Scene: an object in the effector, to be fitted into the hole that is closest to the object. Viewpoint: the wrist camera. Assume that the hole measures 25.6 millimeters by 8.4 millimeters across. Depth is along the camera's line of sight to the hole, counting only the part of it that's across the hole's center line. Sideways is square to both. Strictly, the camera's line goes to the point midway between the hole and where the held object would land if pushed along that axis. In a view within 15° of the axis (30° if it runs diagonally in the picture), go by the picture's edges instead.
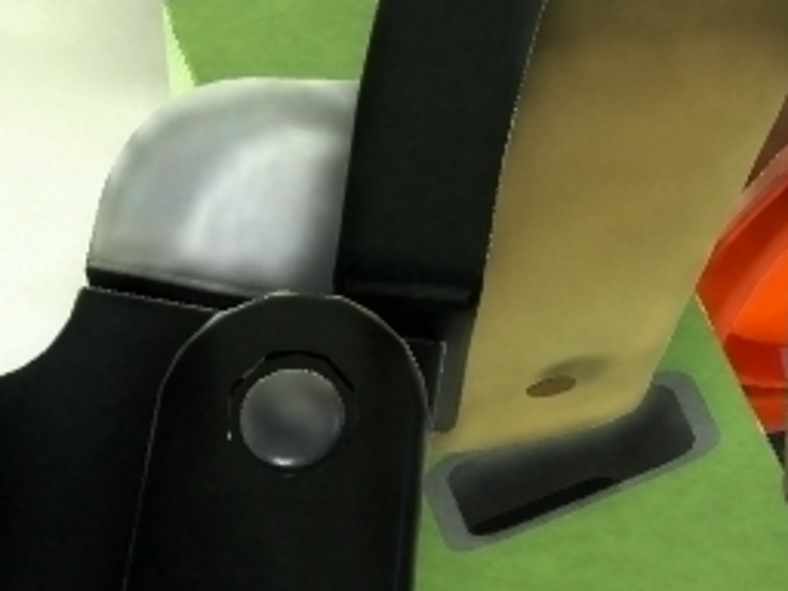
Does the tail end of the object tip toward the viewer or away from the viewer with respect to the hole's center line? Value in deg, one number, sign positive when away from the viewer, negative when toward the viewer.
1.3
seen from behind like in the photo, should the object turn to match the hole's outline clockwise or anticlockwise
anticlockwise
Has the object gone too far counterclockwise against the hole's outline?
No
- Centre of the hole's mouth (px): (572,457)
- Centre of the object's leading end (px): (511,412)
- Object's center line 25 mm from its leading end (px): (544,318)
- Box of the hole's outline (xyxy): [440, 375, 701, 543]
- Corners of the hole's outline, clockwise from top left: (440,465), (666,375), (701,449), (472,543)
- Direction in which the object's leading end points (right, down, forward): [-0.10, 0.51, 0.85]
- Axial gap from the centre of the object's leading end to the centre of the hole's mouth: 12.9 mm
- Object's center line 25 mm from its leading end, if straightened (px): (544,325)
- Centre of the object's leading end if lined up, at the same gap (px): (590,420)
